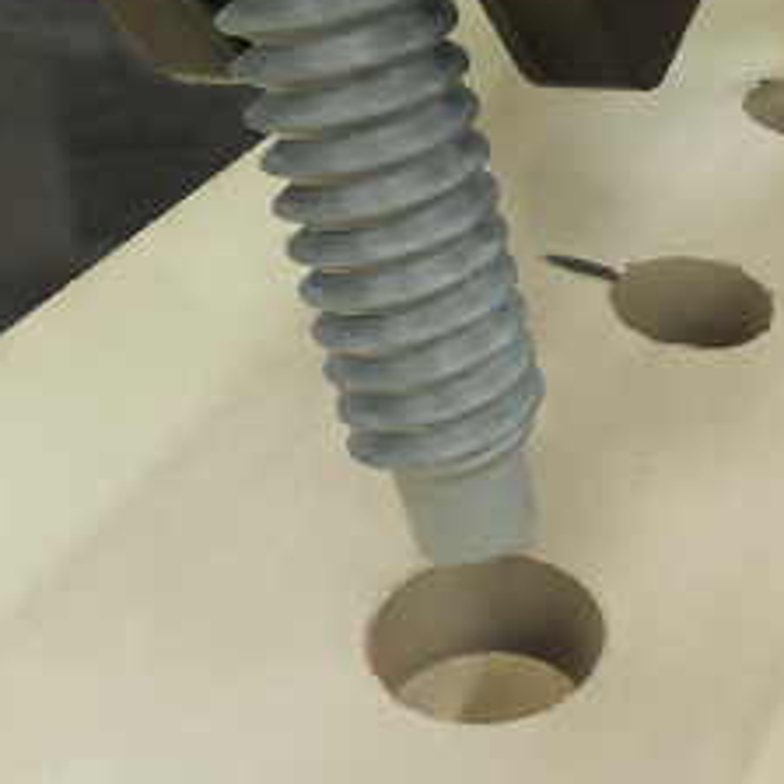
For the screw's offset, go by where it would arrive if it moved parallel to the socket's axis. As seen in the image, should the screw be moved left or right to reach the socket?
Right
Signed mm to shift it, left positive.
-0.8 mm
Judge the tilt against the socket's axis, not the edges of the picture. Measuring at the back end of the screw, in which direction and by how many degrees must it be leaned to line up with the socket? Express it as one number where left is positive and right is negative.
-14°
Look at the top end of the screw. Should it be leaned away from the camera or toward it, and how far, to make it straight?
Toward the camera, 11 degrees
